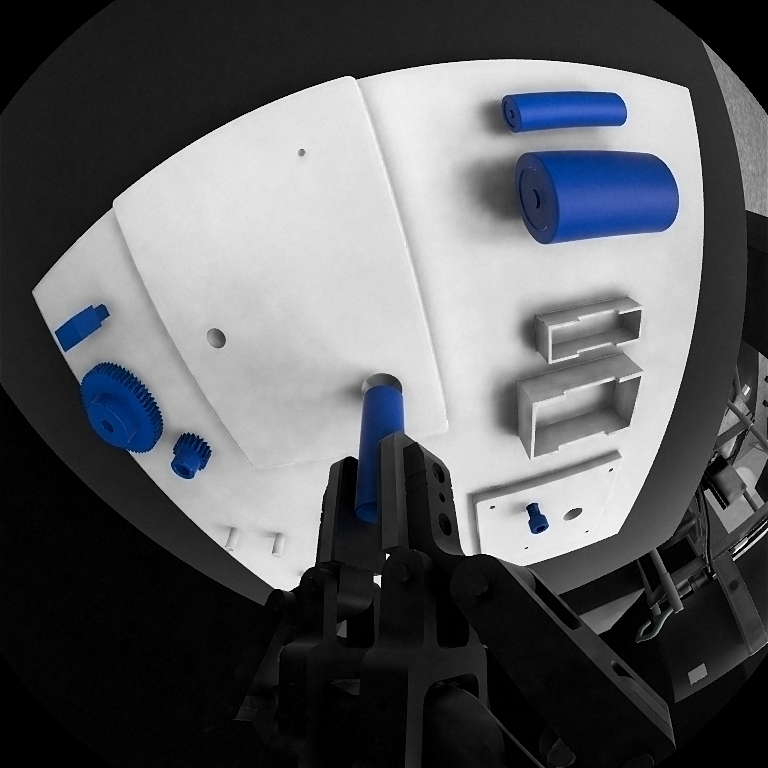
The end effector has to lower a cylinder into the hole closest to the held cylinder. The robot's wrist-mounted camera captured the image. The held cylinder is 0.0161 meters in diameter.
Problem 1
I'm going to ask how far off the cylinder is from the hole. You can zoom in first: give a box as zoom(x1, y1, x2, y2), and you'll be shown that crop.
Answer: zoom(310, 340, 430, 460)
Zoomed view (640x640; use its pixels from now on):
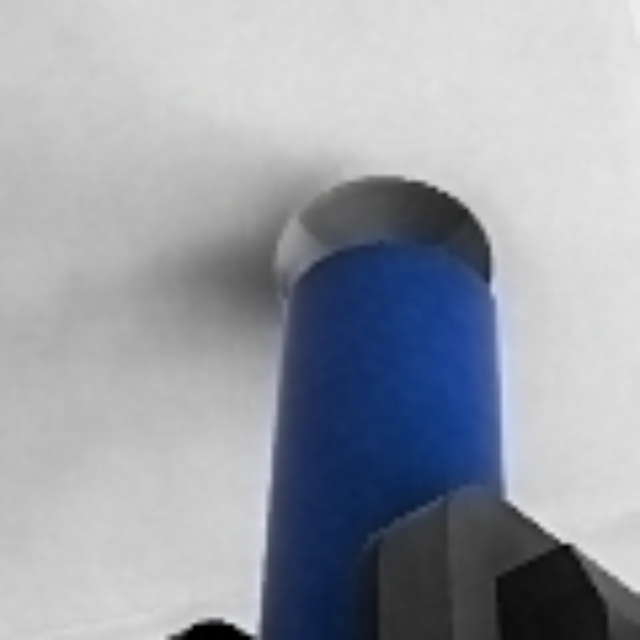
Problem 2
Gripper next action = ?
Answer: Tilt the cylinder's rear end 9.8° nearer to the camera, pivoting on its leading end. Then push it straight in.
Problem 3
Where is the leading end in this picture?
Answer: [390, 315]
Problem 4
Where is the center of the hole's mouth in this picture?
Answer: [383, 270]
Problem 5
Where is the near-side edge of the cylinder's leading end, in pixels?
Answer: [389, 237]
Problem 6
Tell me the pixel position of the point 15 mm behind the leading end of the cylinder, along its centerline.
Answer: [387, 471]
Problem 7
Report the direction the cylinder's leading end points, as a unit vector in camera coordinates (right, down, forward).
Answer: [0.01, -0.68, 0.73]
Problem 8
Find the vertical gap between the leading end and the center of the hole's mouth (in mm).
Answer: 6.4 mm
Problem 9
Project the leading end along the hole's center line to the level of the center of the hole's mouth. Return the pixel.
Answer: [389, 267]
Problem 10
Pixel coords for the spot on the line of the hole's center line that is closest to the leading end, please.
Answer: [384, 318]
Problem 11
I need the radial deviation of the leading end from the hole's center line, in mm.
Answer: 0.5 mm
